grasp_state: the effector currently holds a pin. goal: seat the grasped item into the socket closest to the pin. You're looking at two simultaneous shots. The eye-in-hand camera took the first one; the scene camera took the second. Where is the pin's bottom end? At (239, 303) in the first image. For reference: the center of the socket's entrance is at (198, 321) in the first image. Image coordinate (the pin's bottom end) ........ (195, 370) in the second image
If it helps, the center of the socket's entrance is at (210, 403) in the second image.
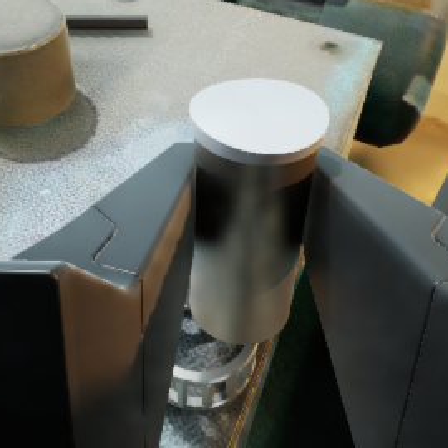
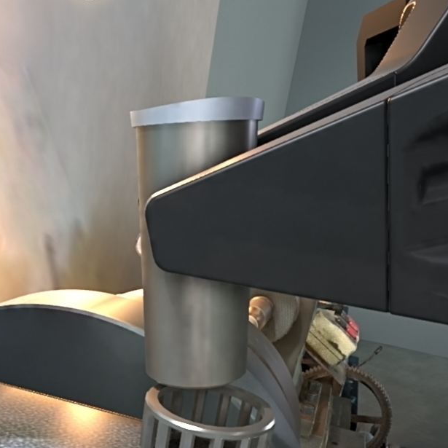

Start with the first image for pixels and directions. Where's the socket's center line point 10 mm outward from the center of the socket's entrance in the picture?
(200, 294)
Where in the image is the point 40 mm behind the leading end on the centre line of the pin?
(255, 139)
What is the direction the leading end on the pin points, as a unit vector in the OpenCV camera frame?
[-0.02, 0.83, 0.56]
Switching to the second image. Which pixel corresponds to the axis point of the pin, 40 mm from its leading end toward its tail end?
(196, 144)
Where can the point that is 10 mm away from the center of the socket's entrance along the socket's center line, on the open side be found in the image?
(220, 352)
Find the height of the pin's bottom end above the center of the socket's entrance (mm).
3.3 mm
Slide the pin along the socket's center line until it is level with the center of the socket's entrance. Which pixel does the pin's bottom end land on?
(193, 386)
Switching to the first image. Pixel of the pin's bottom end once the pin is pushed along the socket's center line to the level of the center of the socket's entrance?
(238, 312)
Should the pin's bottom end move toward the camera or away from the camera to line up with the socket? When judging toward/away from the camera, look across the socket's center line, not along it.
Toward
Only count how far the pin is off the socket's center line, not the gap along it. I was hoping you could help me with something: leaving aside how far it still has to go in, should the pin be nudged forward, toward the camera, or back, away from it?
forward
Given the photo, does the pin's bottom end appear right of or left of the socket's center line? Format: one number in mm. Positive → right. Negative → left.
7.7
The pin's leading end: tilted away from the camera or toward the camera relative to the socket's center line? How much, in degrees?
Toward, 9°
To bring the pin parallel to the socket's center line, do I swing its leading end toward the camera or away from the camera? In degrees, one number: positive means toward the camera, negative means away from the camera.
-9
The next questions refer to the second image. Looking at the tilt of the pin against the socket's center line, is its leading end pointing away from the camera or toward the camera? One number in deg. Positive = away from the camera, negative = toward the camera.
2
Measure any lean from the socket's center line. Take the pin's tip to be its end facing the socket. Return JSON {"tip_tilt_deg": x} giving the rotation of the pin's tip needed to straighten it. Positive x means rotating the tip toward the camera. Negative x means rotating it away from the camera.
{"tip_tilt_deg": 2}
